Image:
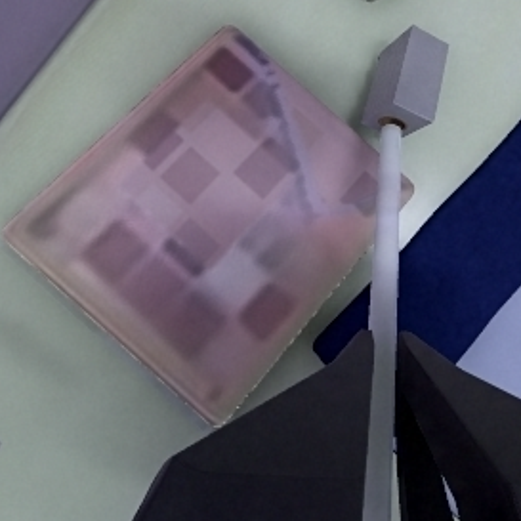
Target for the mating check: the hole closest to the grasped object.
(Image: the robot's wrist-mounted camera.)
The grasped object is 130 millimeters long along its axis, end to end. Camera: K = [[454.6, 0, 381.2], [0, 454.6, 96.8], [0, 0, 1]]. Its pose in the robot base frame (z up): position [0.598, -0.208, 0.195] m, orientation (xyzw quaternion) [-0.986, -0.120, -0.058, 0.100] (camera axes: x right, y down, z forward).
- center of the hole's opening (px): [392, 124]
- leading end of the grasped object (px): [391, 128]
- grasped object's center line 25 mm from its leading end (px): [388, 189]
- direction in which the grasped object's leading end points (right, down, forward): [0.05, -0.75, 0.66]
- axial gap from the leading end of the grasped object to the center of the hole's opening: 3 mm
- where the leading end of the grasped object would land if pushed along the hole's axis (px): [393, 119]

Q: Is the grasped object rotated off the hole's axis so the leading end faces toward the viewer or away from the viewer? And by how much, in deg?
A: 13 degrees away

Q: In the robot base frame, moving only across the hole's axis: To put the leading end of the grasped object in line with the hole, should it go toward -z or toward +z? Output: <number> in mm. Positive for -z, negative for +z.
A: 3

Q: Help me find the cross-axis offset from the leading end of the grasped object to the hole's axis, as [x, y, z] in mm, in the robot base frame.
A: [0.5, -1.0, -3.4]

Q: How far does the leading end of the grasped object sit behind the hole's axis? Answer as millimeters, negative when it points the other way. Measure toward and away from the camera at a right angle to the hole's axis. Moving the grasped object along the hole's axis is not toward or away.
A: -4

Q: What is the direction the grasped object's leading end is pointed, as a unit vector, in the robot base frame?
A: [-0.08, 0.87, -0.50]

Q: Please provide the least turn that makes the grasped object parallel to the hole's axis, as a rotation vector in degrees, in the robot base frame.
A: [14, -3, -7]

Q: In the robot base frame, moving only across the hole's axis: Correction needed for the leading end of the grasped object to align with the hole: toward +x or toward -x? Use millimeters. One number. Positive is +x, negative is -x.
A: 1
